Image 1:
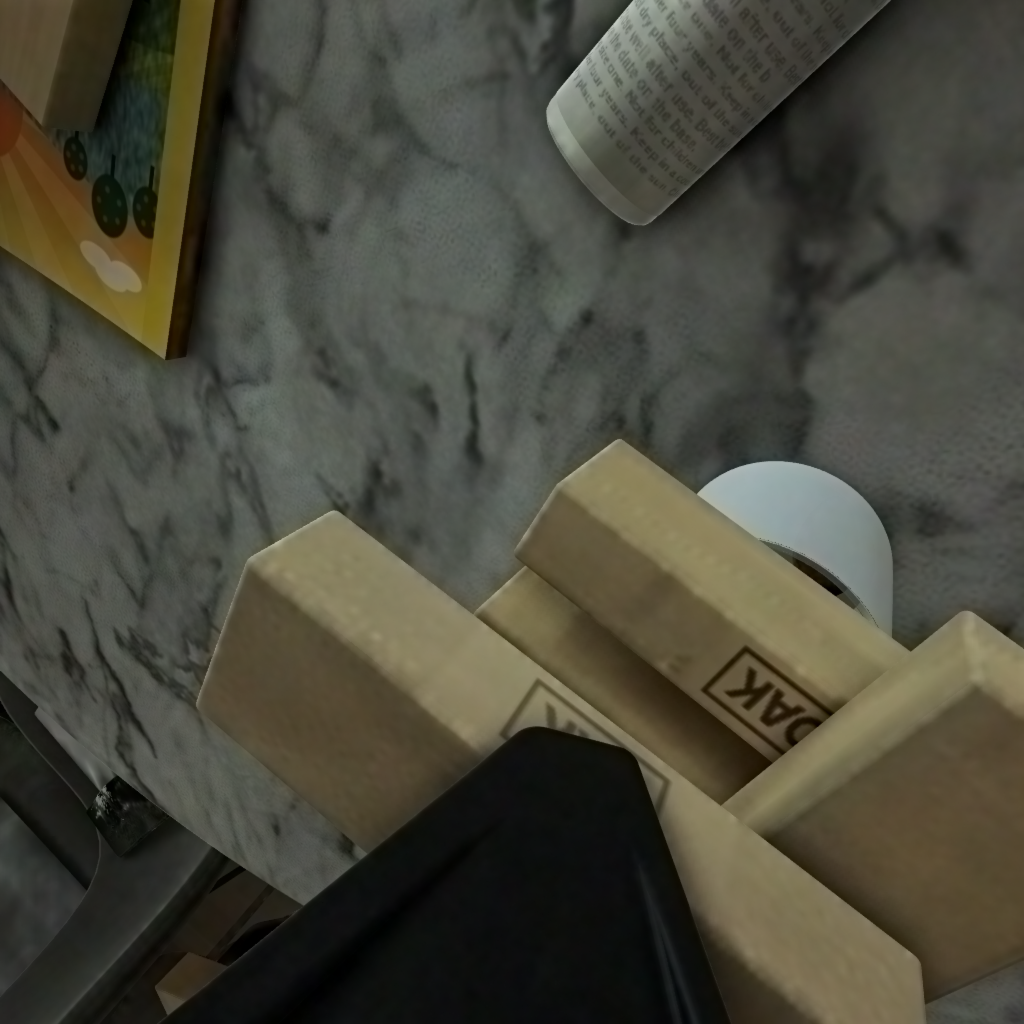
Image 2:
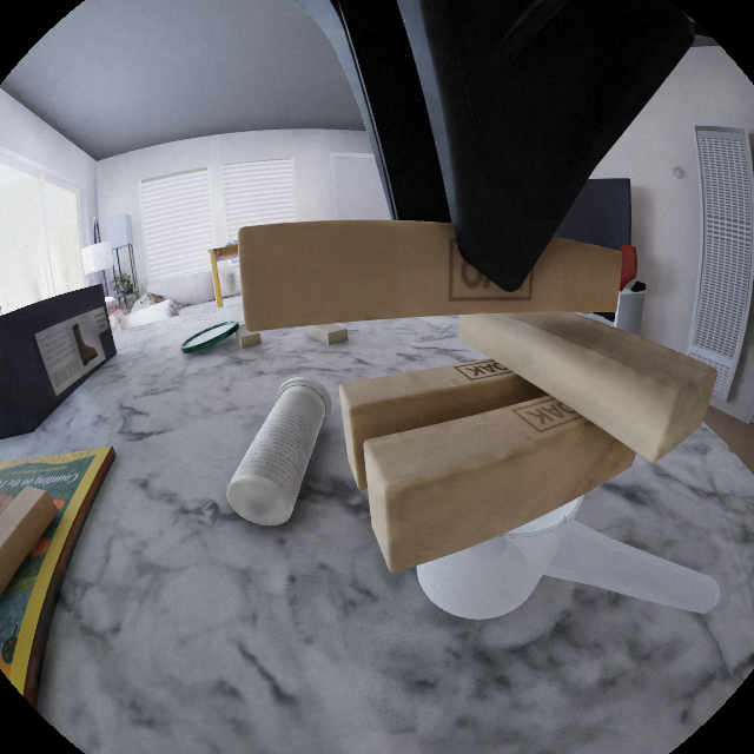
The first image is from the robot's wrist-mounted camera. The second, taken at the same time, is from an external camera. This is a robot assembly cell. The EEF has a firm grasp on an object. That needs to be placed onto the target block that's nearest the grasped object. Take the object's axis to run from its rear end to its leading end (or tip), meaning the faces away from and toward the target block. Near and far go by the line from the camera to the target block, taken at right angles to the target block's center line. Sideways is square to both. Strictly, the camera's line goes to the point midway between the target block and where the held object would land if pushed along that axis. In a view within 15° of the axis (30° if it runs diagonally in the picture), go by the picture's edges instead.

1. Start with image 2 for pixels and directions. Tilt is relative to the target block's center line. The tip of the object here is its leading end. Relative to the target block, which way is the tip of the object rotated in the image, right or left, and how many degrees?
Left, 2 degrees
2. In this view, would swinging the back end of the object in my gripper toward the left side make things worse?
No
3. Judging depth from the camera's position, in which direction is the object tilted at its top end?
Away from the camera's position
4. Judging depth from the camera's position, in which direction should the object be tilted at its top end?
Toward the camera's position
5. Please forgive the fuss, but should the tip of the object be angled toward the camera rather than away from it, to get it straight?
No
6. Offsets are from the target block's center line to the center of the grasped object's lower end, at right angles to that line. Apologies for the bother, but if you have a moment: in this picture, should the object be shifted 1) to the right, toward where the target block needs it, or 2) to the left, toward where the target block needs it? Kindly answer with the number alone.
2
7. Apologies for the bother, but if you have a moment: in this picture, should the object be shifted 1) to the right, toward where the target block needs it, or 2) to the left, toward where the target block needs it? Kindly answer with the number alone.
2
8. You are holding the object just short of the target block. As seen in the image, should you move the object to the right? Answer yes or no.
No
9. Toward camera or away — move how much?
10.8 mm away from the camera.
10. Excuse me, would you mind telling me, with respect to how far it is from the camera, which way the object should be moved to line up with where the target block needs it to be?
Farther from the camera
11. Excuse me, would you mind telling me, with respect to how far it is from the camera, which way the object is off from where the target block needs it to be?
Too near the camera
